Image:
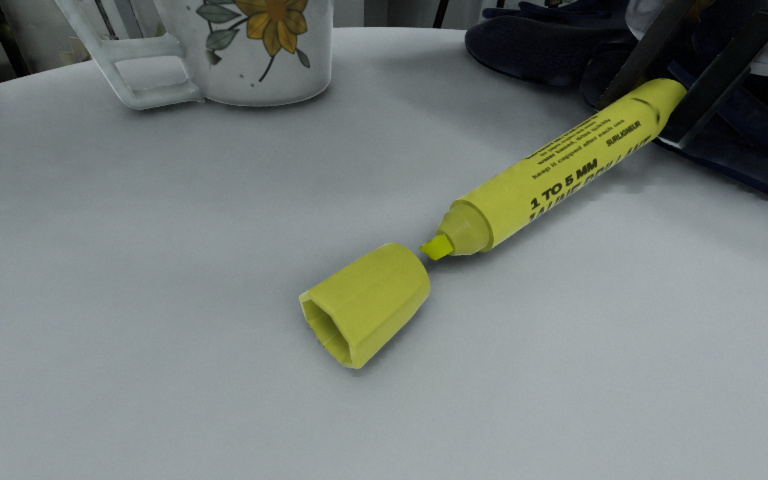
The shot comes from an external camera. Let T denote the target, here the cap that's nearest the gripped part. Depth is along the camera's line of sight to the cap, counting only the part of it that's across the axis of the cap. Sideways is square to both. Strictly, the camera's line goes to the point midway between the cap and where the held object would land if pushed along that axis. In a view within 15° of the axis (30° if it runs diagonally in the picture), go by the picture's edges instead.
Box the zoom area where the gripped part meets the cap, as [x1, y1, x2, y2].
[360, 150, 520, 310]
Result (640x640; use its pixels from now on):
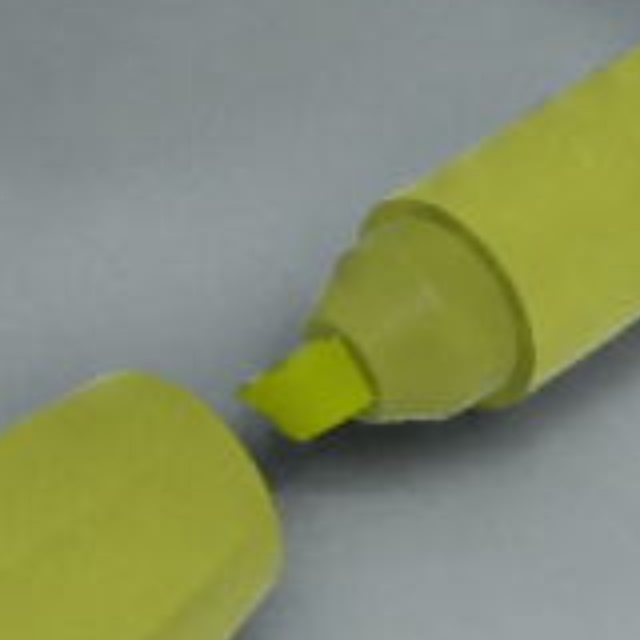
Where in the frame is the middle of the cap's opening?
(176, 487)
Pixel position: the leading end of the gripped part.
(251, 418)
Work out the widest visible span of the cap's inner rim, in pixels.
248 px
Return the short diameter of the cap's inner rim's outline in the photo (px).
134 px
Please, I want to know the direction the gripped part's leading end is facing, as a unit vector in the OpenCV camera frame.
[-0.81, 0.48, -0.32]
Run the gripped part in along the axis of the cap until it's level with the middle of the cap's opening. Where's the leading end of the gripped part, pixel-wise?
(174, 477)
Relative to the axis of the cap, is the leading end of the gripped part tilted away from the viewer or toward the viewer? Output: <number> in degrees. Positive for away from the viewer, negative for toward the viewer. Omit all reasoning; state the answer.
14
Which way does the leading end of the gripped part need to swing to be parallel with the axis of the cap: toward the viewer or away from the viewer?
toward
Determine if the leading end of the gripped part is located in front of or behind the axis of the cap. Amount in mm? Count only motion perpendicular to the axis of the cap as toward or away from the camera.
in front, 0.5 mm
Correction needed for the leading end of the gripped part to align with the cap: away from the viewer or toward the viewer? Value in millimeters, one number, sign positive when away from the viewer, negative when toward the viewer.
0.5
